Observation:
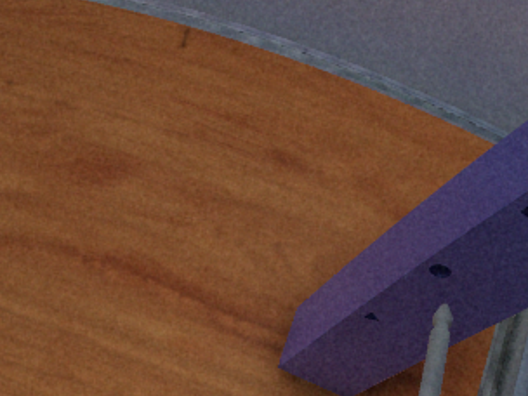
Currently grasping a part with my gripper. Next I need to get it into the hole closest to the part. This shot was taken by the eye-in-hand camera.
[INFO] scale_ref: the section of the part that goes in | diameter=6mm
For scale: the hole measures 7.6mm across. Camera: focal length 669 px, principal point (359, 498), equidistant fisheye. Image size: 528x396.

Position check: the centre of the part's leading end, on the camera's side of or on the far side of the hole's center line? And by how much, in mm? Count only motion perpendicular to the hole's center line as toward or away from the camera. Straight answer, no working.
Camera's side, 9 mm

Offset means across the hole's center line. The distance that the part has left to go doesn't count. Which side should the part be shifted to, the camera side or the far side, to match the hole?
The far side, 9 mm.

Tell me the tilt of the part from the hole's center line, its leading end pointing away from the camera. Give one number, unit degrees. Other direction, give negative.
9

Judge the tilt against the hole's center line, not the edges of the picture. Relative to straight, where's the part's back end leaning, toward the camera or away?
It's leaning toward the camera.
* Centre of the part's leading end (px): (445, 305)
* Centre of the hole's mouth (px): (440, 271)
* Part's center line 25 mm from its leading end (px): (434, 368)
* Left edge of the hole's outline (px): (429, 268)
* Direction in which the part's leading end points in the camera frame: [0.20, -0.89, 0.41]
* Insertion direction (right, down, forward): [0.23, -0.94, 0.26]
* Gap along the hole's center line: 19 mm
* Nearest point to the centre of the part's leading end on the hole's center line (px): (429, 317)
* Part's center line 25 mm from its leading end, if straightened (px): (430, 374)
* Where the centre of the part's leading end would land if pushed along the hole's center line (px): (455, 258)
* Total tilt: 9°
